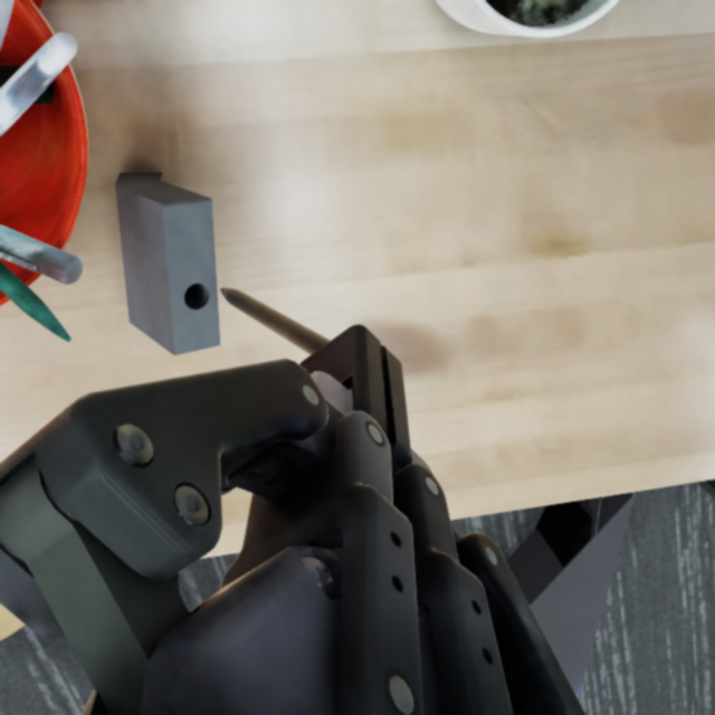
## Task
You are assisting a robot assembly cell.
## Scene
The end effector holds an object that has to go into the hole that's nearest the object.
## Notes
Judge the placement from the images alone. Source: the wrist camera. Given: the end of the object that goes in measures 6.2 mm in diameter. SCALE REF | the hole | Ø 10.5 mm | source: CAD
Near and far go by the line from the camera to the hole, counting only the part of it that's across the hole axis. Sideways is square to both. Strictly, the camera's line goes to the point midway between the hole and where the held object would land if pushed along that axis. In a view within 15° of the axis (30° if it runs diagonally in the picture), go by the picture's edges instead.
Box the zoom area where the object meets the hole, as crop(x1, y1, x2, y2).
crop(170, 220, 290, 340)
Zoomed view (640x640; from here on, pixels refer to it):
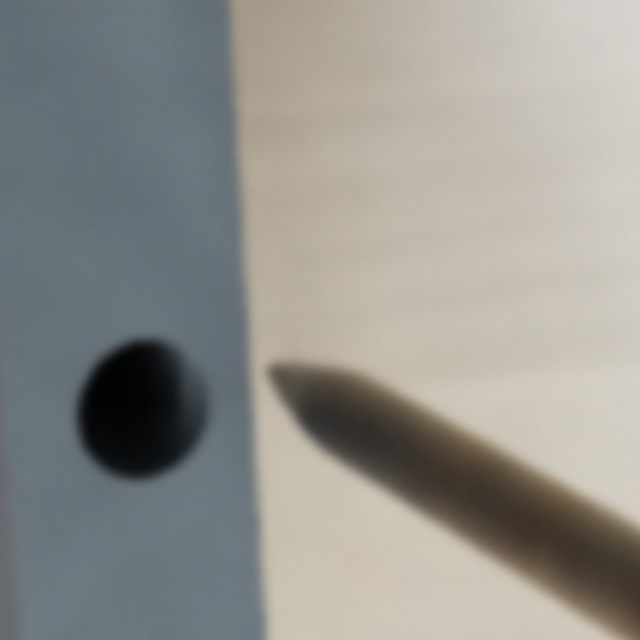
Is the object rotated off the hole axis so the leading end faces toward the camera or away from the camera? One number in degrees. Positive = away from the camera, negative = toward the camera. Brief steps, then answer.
Leading end at (277, 373)
50 mm back along its center line: (459, 479)
If it were straight, that would be at (626, 561)
The difference has a component of 170.2 px toward the camera
At about 12.83 px/mm, that's 170.2 / 12.83 = 13.3 mm
Its rear end leans asin(13.3 / 50) = 15° that way, so its leading end points away from the camera
Final answer: +15
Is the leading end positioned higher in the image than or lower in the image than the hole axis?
Higher
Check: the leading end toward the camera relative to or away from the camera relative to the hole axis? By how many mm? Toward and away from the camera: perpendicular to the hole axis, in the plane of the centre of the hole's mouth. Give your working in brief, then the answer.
Leading end at (277, 373), hole at (144, 409)
Gap along the axis ≈ 2.4 mm
Pushed straight in, it lands at (262, 365)
Its miss has a component of 81.9 px away from the camera
Scale that way ≈ 11.93 px/mm
Offset = 81.9 / 11.93 = 6.9 mm
Final answer: Away, 6.9 mm
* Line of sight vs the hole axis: 29°
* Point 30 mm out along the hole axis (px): (334, 520)
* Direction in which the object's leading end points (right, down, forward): [-0.38, -0.21, 0.90]
